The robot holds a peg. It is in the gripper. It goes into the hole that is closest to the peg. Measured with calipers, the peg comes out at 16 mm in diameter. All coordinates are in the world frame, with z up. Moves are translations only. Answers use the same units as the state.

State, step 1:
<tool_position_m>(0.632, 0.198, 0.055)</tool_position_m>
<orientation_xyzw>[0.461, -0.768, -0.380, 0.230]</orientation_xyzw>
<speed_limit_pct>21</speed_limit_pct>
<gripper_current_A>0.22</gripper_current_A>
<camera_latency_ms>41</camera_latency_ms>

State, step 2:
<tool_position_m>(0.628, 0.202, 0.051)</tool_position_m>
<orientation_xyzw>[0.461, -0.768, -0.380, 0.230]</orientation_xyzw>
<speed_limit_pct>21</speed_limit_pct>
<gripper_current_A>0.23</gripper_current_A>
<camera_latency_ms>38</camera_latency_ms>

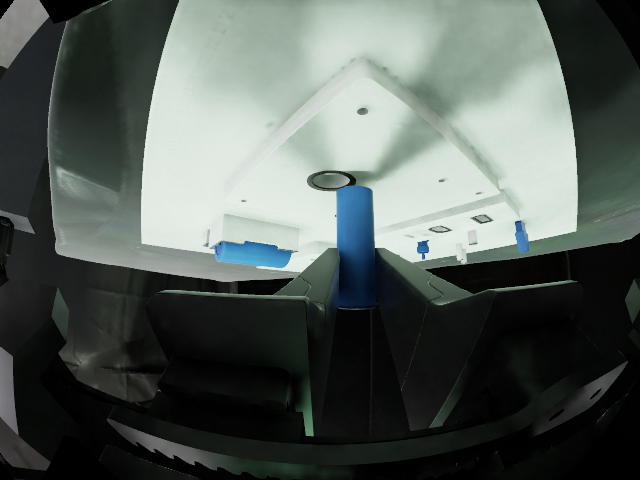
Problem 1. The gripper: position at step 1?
(0.632, 0.198, 0.055)
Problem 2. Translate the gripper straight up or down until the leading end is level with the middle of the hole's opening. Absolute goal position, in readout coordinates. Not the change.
(0.628, 0.202, 0.045)
